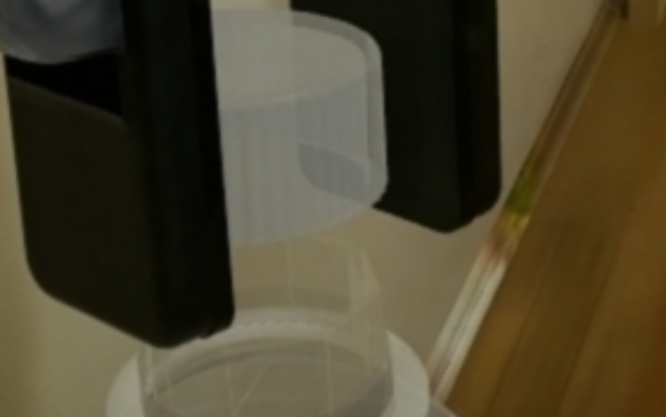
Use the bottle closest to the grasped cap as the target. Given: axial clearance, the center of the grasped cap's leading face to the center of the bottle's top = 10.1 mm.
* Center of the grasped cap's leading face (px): (232, 186)
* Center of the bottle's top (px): (258, 284)
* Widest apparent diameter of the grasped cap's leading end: 312 px
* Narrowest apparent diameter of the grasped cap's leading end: 114 px
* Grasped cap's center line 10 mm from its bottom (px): (226, 85)
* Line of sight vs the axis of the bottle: 59°
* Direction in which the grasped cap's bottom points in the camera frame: [0.04, 0.93, 0.36]
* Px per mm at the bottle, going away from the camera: 5.4
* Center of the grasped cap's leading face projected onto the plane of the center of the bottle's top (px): (240, 278)
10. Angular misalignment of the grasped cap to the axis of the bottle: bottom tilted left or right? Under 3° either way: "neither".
neither
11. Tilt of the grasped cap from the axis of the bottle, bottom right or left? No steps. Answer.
Left
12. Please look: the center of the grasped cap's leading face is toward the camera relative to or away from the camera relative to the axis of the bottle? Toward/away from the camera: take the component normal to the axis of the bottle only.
Away
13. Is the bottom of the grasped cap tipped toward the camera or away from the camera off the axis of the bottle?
Toward
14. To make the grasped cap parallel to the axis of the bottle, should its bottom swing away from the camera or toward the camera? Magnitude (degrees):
7° away
